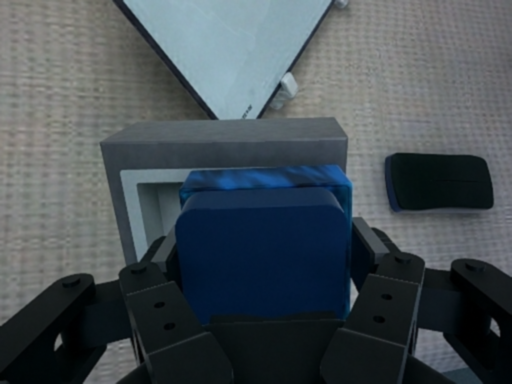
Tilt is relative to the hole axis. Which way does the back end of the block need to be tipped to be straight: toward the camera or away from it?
The back end needs to be tipped away from the camera.
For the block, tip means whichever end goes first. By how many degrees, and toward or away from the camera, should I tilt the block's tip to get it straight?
3 degrees, toward the camera.
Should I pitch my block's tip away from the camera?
No.
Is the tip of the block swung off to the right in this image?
No.
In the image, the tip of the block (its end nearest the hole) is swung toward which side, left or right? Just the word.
left
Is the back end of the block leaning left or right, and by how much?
Right, 4°
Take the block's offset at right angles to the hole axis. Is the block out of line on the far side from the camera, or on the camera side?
On the camera side, 15 mm.
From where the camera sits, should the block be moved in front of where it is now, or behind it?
behind
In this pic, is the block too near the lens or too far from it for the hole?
Too near
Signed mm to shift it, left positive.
24 mm
